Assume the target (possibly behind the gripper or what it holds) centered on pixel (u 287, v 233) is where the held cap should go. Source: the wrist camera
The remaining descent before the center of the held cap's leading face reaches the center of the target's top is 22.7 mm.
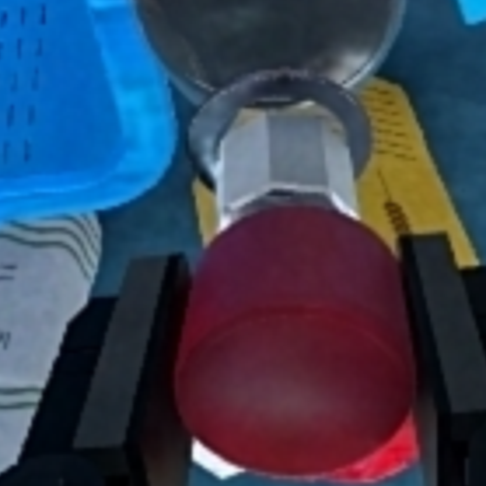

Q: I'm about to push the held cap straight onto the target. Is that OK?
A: No. Swing the held cap's back end 3.7 degrees right and 14.4 degrees farther from the camera, pivoting on its leading end. Move the held cap 11.7 mm farther from the camera. Then slide it straight on.
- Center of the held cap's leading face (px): (298, 294)
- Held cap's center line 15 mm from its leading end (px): (297, 366)
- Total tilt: 14.8 degrees
